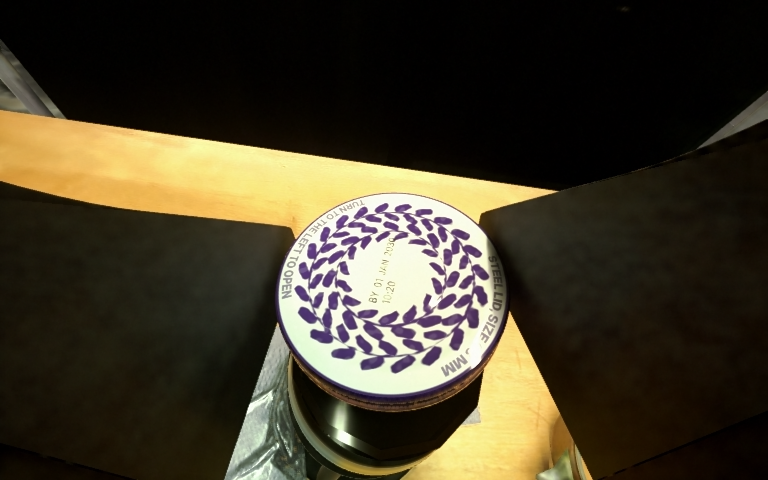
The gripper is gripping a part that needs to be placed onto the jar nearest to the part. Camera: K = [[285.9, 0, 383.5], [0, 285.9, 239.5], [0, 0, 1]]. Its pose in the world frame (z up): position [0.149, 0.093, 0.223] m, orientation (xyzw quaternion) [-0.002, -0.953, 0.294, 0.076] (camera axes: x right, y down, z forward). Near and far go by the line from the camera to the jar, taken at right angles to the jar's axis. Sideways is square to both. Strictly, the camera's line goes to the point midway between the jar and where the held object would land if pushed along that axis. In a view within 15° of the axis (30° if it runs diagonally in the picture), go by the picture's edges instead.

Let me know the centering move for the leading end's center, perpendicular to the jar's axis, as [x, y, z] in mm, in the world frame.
[-1.1, 12.8, 0.0]
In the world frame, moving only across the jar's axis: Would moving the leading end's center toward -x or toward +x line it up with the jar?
-x
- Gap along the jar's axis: 0.009 m
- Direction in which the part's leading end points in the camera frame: [0.06, 0.61, 0.79]
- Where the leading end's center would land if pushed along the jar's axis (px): [386, 298]
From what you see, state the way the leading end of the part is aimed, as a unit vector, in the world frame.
[-0.20, 0.07, -0.98]
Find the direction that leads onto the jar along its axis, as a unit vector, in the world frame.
[0.00, 0.00, -1.00]
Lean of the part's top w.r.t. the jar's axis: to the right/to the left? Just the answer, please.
Left
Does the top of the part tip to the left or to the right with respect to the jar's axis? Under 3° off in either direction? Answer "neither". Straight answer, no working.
Left
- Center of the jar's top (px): [392, 337]
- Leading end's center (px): [391, 286]
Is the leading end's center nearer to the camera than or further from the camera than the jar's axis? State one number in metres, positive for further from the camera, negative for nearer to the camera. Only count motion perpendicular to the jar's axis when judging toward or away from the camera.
0.011
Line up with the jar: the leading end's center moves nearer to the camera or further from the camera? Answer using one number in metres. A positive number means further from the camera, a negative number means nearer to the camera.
-0.011
